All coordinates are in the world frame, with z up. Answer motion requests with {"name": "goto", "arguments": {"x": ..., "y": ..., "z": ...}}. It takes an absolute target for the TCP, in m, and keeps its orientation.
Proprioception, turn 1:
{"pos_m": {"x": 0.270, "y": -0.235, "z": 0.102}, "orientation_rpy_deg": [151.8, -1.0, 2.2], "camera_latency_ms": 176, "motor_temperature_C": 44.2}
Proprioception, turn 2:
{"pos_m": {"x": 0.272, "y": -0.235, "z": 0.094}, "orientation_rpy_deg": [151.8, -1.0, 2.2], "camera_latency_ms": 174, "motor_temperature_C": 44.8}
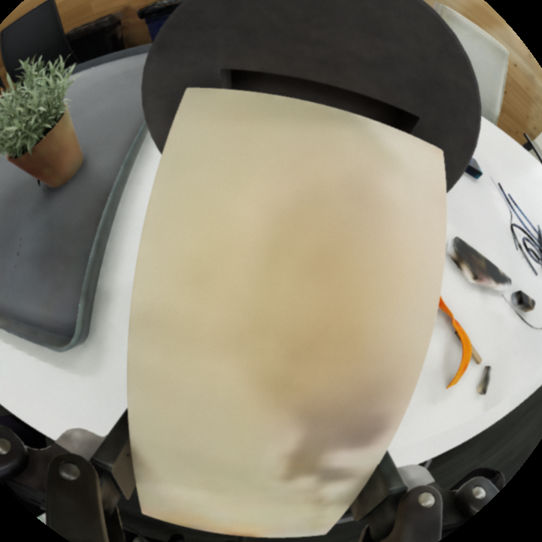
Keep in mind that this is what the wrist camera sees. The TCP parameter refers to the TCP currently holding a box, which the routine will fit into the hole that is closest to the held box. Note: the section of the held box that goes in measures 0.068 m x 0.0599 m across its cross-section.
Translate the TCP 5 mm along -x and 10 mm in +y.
{"name": "goto", "arguments": {"x": 0.267, "y": -0.225, "z": 0.094}}

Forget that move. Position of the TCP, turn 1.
{"x": 0.270, "y": -0.235, "z": 0.102}
